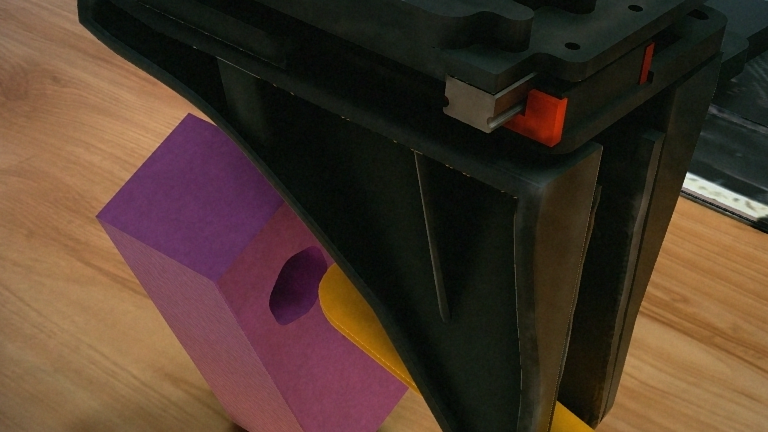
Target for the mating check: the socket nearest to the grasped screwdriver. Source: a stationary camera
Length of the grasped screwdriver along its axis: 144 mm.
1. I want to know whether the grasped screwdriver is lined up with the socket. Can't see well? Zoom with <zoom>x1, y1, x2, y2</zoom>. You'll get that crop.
<zoom>130, 80, 400, 350</zoom>
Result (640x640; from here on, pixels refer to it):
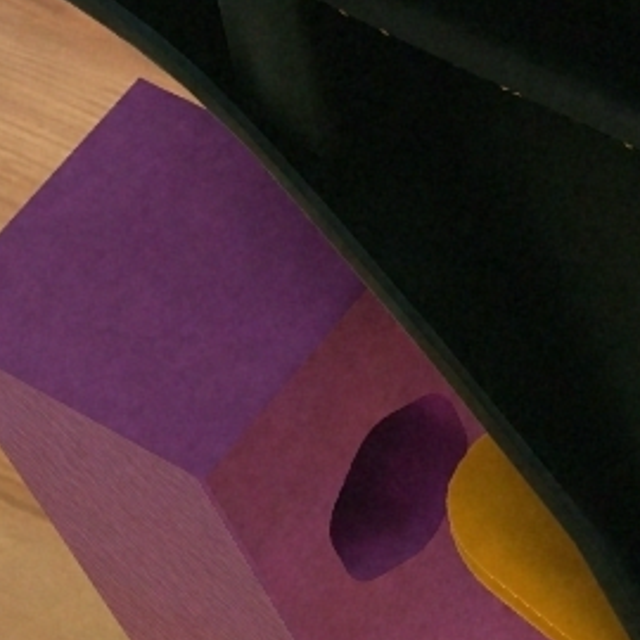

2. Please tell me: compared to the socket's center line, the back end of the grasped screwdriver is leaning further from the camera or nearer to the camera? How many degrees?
12° further

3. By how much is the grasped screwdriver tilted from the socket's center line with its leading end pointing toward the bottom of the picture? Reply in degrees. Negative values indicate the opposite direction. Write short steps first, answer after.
Leading end at (473, 456)
10 mm back along its center line: (558, 523)
If it were straight, that would be at (560, 501)
The difference has a component of 20.2 px toward the bottom of the picture
At about 11.52 px/mm, that's 20.2 / 11.52 = 1.8 mm
Its back end leans asin(1.8 / 10) = 10° that way, so its leading end points toward the top of the picture
Final answer: -10

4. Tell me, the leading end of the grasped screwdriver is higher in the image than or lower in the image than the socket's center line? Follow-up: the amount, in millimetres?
5.6 mm higher

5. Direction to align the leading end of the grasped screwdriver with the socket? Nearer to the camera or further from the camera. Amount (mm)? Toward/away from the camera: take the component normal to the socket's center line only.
10.8 mm further

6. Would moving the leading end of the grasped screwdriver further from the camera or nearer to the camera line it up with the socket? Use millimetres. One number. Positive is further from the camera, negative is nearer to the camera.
10.8
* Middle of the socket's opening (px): (400, 487)
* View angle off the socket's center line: 57°
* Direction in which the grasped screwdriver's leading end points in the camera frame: [-0.75, -0.57, 0.33]
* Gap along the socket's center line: 12.2 mm
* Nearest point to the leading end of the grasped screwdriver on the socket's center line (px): (500, 541)
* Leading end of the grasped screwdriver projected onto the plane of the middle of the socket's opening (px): (371, 402)
